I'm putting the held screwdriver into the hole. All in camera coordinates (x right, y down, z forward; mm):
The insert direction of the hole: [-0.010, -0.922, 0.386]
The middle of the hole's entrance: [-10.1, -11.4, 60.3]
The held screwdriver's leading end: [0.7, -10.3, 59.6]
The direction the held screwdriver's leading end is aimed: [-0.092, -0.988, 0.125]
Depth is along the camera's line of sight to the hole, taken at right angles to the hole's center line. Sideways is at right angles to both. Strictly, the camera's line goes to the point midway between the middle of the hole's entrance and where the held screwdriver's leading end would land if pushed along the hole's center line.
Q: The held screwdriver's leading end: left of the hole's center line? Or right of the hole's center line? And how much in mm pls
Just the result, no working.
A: Right, 10.7 mm
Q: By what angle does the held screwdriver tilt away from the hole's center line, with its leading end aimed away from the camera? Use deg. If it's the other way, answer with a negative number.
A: -15.1
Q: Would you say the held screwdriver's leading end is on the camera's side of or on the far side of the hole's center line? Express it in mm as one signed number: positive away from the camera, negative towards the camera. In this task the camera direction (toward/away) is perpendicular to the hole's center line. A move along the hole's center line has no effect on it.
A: -1.2
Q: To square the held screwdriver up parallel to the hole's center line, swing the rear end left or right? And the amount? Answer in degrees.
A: Left, 6.0 degrees
